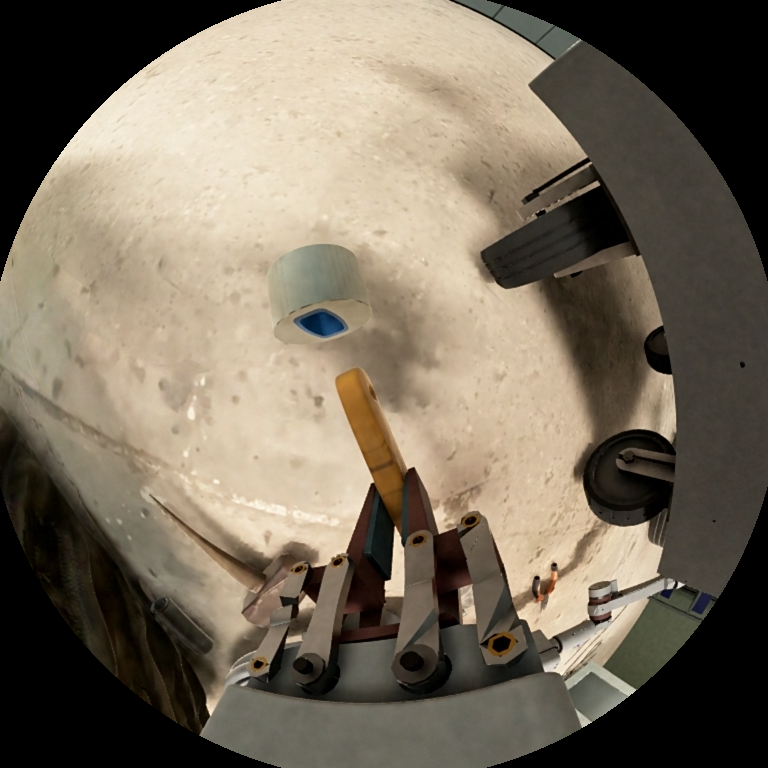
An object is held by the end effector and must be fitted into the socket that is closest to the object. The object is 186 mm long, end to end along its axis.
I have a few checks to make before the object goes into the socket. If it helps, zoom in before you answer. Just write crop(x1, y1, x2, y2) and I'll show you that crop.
crop(250, 290, 520, 560)
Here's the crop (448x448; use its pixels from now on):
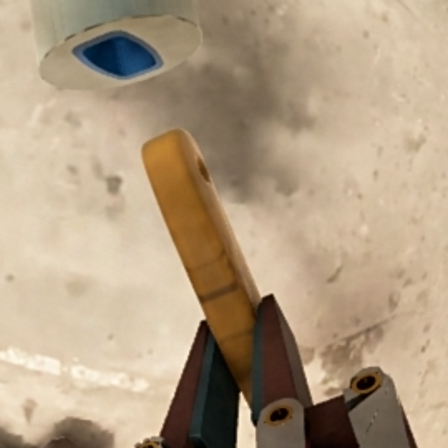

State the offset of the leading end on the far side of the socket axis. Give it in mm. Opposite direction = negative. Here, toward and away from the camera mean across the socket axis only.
0.8

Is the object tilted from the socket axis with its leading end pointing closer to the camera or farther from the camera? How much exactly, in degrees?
Farther, 8.0°

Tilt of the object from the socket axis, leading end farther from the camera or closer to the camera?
Farther

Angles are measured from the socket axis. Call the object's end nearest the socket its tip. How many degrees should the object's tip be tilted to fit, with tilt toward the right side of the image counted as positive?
6.3°

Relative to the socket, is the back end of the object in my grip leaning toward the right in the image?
Yes
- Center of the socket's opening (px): [121, 58]
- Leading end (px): [165, 137]
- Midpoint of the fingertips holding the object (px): [247, 335]
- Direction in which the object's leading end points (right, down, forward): [-0.38, -0.89, 0.25]
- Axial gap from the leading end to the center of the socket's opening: 33.7 mm
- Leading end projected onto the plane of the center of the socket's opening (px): [144, 53]
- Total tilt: 10.1°
